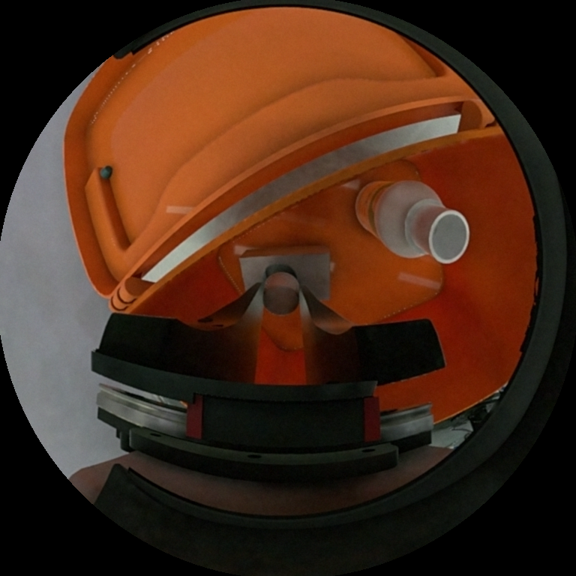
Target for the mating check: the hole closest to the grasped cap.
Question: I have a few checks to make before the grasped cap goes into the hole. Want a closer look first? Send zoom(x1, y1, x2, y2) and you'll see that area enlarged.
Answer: zoom(230, 220, 330, 320)
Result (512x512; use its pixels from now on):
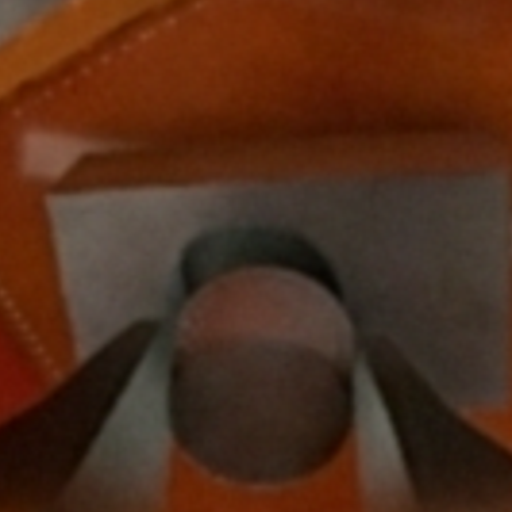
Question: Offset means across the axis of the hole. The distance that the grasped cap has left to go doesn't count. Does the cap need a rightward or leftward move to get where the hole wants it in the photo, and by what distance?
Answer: Leftward, 3.7 mm
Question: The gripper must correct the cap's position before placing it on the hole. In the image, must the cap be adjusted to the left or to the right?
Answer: To the left
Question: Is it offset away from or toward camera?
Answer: Away
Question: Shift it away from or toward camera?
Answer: Toward
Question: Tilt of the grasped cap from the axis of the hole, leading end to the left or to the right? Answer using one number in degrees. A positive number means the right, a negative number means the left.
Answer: -6
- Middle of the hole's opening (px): (253, 304)
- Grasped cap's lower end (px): (264, 346)
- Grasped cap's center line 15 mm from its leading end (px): (260, 396)
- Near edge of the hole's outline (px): (277, 224)
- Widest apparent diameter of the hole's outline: 181 px
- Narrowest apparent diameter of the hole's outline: 158 px
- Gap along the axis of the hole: 5.1 mm
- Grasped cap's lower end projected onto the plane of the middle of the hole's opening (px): (268, 332)
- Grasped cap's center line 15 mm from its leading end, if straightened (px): (249, 395)
